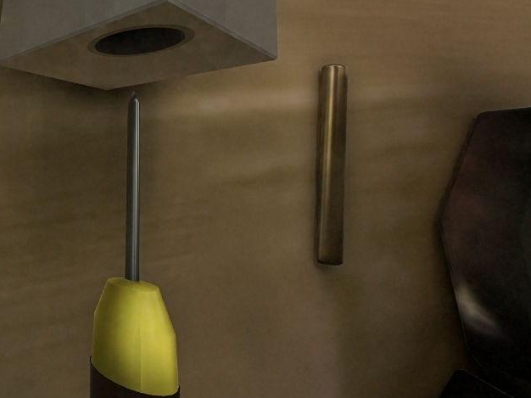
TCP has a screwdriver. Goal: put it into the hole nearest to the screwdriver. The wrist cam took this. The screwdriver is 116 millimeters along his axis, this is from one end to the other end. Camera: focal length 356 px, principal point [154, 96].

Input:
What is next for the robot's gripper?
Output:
Swing the screwdriver's rear end 2° left and 10° away from the camera, pivoting on its leading end. Shift the screwdriver 2.3 mm away from the camera. Then guide it straight in.

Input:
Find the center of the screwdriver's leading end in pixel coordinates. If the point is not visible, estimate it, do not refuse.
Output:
[133, 90]

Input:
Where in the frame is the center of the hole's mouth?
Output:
[137, 42]

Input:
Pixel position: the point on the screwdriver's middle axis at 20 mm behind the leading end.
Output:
[132, 223]

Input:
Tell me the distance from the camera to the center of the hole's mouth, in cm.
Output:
6.1 cm

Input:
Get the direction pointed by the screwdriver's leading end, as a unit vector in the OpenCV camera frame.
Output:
[-0.01, -0.94, 0.35]

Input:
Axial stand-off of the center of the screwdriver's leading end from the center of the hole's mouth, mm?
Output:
8.8 mm

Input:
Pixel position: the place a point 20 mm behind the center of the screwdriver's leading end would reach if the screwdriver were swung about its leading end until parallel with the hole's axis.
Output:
[127, 221]

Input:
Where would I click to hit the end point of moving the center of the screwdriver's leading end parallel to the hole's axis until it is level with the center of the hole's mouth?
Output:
[136, 38]
